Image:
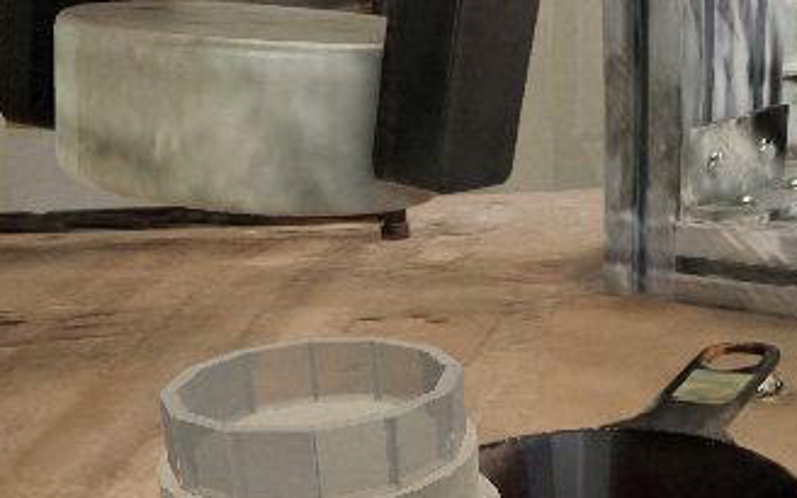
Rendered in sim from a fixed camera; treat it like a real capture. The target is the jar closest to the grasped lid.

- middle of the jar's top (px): [310, 378]
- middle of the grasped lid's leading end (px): [253, 175]
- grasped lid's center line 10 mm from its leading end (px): [258, 78]
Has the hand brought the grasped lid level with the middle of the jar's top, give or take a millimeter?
no
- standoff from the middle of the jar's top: 24.0 mm
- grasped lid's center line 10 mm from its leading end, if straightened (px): [242, 77]
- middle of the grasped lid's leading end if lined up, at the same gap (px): [289, 168]
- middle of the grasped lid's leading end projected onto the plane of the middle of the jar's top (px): [277, 388]
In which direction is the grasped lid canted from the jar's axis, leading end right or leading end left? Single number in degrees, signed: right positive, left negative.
-9.3
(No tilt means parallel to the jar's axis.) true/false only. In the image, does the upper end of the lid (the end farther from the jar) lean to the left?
false
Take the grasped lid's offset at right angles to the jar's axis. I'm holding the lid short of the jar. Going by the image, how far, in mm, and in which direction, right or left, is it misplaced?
3.9 mm, left
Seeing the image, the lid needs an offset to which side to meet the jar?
The right
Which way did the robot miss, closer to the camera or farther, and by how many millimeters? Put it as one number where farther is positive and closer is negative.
-2.5 mm
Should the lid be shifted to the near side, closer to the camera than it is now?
No
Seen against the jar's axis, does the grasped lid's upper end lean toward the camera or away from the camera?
toward
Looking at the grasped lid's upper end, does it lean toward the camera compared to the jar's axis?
yes
